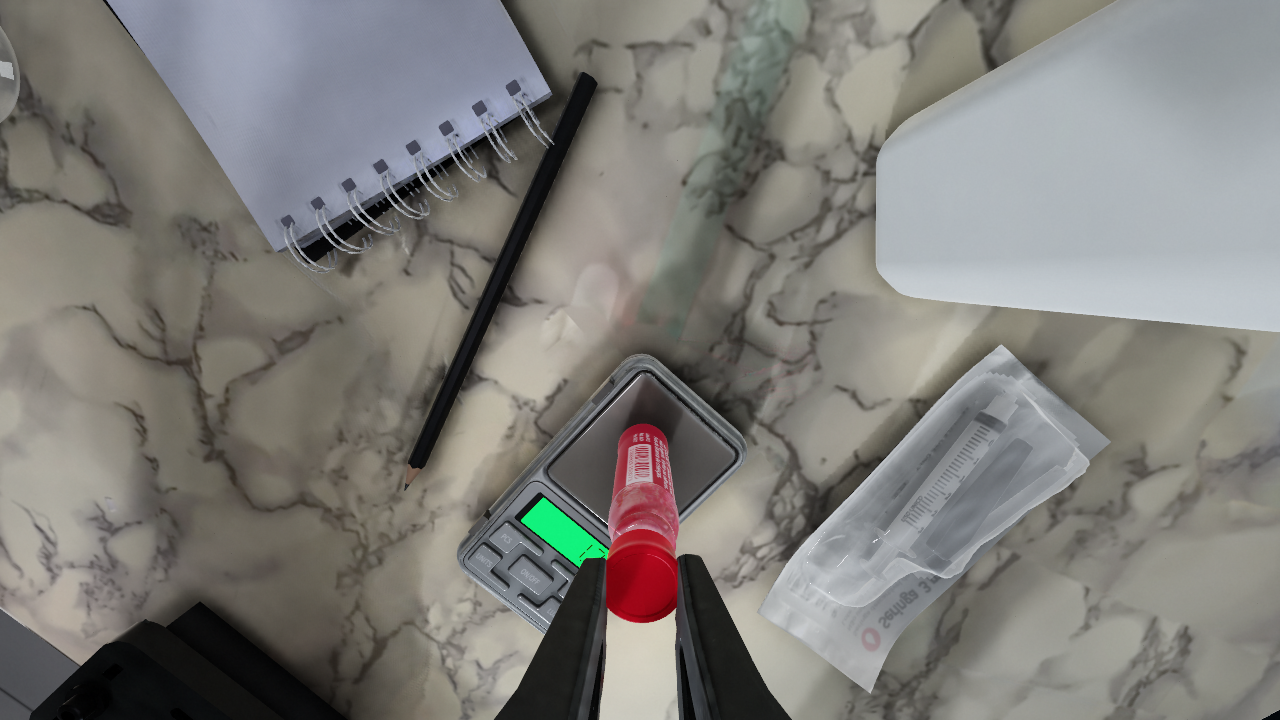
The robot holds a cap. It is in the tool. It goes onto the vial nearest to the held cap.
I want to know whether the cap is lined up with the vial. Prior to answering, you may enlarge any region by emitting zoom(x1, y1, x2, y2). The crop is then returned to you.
zoom(580, 460, 720, 600)
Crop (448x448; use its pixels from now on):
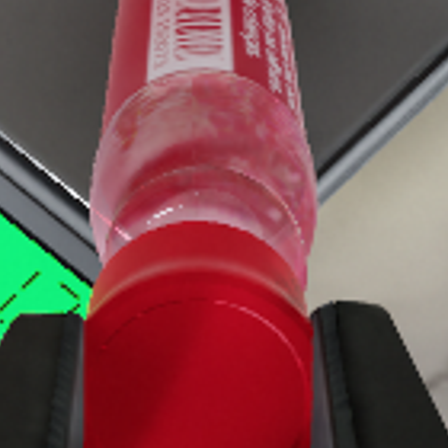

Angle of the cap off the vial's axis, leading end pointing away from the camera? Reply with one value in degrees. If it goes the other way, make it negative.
4

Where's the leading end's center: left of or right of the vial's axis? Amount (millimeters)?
Left, 0.5 mm

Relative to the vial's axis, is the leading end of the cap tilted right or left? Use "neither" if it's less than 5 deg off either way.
neither
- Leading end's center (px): (197, 320)
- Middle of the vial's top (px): (204, 282)
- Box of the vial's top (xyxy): [101, 190, 307, 373]
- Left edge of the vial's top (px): (100, 283)
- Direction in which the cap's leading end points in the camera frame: [0.00, -0.15, 0.99]
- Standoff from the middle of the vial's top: 3.9 mm
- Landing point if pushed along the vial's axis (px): (197, 286)
